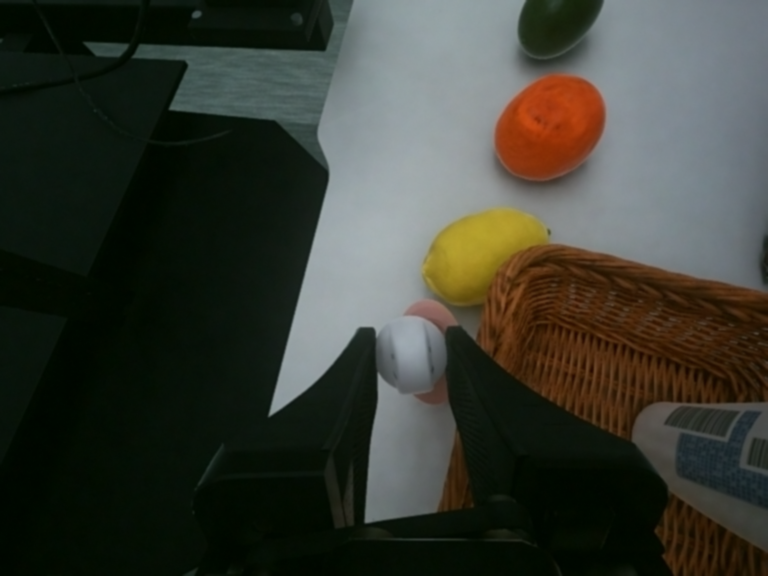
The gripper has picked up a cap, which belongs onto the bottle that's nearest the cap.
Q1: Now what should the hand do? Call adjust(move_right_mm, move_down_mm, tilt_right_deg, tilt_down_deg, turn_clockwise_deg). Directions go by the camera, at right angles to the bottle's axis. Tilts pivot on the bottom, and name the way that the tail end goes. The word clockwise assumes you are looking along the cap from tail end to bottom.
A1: adjust(8.6, -6.5, -5, -22, 0)
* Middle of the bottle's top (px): [430, 337]
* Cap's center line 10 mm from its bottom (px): [411, 358]
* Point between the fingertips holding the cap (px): [410, 346]
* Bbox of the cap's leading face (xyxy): [373, 315, 445, 385]
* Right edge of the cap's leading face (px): [445, 349]
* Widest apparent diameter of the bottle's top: 46 px
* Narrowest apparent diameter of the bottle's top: 44 px
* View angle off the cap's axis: 17 degrees
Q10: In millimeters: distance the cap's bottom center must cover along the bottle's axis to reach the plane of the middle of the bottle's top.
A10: Unclear from nearly end-on: about 6 to 20 mm. A side view would help.
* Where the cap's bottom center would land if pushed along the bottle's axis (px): [410, 352]
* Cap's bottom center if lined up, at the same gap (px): [431, 334]
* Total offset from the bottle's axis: 10.8 mm
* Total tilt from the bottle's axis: 22 degrees
